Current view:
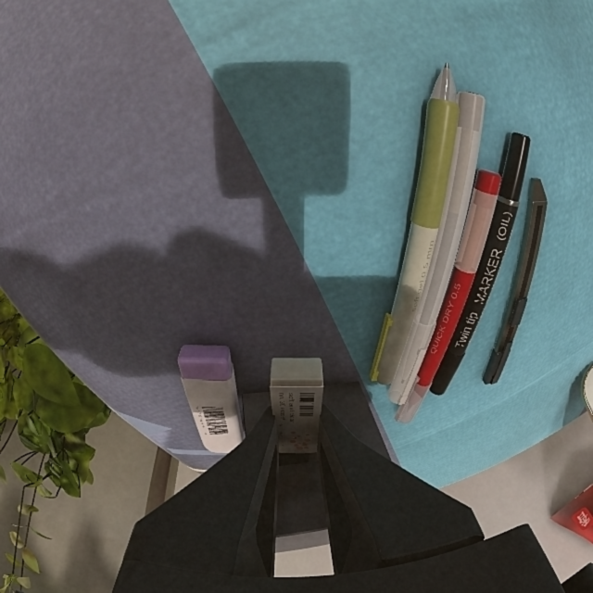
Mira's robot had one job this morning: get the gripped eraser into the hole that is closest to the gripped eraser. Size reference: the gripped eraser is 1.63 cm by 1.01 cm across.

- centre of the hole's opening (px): (295, 450)
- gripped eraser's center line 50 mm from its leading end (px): (296, 370)
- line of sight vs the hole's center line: 27°
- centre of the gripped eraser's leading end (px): (297, 444)
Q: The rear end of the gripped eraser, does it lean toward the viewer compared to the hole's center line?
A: yes
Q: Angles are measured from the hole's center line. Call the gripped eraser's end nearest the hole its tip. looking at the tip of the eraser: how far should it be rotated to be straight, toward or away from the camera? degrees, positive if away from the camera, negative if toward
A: -2°
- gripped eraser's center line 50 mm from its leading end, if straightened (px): (306, 367)
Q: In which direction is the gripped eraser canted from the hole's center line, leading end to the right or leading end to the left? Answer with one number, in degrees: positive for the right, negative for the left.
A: 3
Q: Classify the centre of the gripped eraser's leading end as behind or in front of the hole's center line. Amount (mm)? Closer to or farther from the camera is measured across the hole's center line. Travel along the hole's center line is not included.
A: behind, 0.2 mm
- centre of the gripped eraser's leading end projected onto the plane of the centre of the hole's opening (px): (296, 450)
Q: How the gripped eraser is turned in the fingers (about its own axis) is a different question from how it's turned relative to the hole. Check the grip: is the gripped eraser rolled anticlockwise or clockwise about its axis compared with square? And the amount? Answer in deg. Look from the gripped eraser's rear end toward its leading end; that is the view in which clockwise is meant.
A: clockwise, 2°
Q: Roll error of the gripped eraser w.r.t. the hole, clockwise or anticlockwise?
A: clockwise
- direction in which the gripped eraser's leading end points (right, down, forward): [0.00, 0.81, 0.58]
